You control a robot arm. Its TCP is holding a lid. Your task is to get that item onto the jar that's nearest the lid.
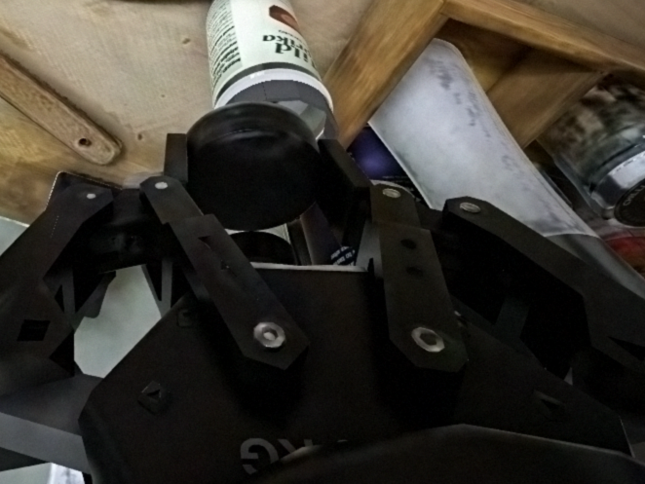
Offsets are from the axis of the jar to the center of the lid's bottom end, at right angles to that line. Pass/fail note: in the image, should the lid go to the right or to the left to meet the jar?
To the right

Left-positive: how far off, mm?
12 mm

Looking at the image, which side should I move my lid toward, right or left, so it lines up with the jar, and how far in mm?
Right, 12 mm

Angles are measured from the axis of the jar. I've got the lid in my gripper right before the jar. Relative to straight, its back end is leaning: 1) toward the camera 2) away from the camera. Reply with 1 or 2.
1

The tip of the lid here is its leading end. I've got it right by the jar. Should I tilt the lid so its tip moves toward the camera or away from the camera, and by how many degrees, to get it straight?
Tip toward the camera, 2°

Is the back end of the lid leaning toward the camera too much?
Yes
